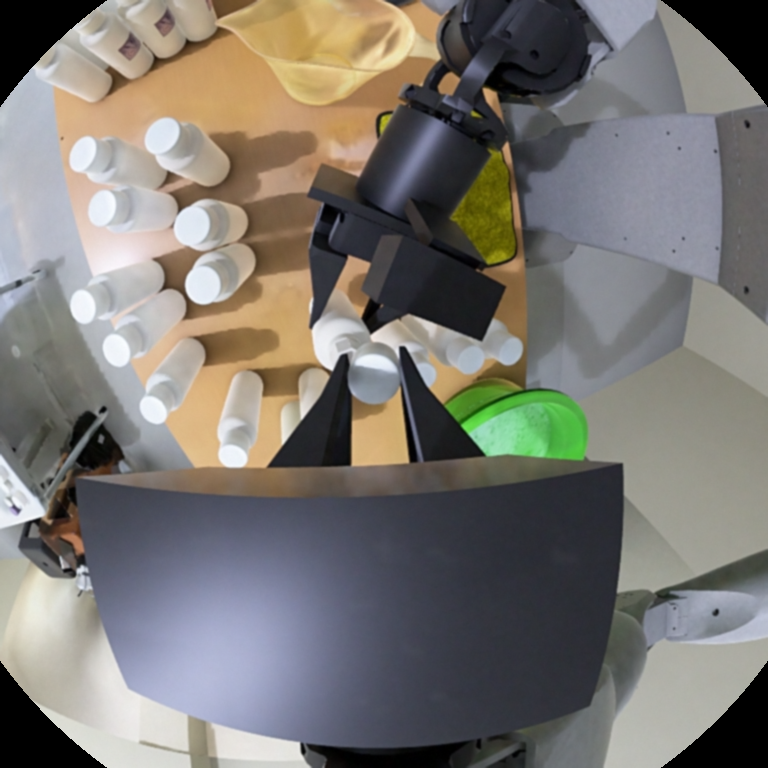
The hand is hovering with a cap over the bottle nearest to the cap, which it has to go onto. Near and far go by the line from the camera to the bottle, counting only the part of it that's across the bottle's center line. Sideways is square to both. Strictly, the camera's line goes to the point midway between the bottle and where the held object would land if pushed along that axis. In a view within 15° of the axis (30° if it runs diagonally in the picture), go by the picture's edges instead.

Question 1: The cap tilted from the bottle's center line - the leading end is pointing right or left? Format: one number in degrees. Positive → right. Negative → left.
11

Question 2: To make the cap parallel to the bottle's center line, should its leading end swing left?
yes

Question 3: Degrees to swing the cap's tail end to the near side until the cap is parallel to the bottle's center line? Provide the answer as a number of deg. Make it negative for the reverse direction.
-12

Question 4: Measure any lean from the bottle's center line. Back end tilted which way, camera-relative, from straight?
Toward the camera.
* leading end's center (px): (375, 364)
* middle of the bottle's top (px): (350, 365)
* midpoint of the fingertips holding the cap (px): (373, 357)
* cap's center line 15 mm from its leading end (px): (374, 374)
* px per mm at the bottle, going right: 1.8
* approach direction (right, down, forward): [-0.25, -0.46, 0.85]
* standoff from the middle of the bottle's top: 9.2 mm
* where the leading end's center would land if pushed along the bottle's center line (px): (371, 358)
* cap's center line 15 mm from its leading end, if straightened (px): (382, 377)
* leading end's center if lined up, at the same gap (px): (353, 372)
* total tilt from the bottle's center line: 16°
